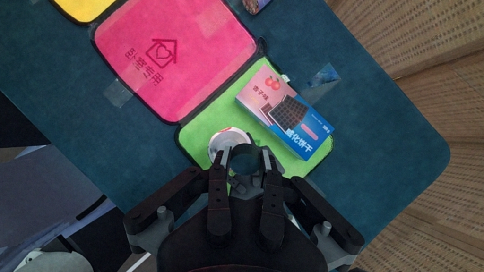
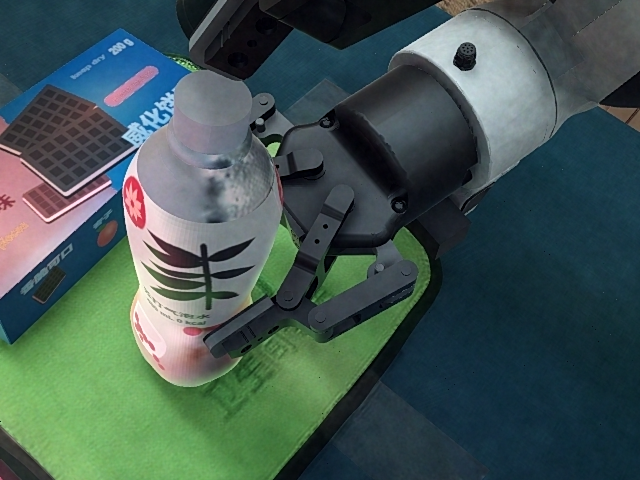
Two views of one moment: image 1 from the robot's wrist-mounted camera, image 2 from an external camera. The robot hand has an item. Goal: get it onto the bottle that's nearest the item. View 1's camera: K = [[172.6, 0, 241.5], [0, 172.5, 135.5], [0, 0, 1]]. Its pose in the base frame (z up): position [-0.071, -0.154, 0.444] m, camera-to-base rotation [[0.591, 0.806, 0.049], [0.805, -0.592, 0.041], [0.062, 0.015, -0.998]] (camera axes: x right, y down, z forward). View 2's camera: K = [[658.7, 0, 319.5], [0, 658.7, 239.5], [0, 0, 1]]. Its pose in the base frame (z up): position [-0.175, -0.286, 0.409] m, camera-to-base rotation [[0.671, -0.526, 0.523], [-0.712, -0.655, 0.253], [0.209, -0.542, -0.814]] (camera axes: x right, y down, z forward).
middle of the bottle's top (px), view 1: (229, 152)
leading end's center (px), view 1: (245, 154)
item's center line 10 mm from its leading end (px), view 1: (244, 160)
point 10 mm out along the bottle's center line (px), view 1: (229, 153)
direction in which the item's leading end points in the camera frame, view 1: [0.04, -0.54, 0.84]
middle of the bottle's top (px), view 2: (213, 96)
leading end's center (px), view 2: (214, 30)
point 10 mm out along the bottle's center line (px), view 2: (215, 75)
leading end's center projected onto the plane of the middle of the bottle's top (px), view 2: (211, 62)
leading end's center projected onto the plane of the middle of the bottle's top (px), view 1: (244, 153)

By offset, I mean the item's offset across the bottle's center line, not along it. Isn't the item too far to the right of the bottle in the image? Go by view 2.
No

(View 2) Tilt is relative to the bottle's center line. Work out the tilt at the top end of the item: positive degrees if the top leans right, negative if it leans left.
+32°

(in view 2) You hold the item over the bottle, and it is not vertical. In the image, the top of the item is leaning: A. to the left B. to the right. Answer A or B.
B

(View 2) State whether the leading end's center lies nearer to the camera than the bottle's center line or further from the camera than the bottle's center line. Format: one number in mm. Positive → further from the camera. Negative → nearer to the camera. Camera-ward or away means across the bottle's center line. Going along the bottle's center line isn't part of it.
17

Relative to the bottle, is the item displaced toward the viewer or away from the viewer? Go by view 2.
Away from the viewer

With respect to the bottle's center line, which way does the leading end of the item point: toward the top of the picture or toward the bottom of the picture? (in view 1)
up
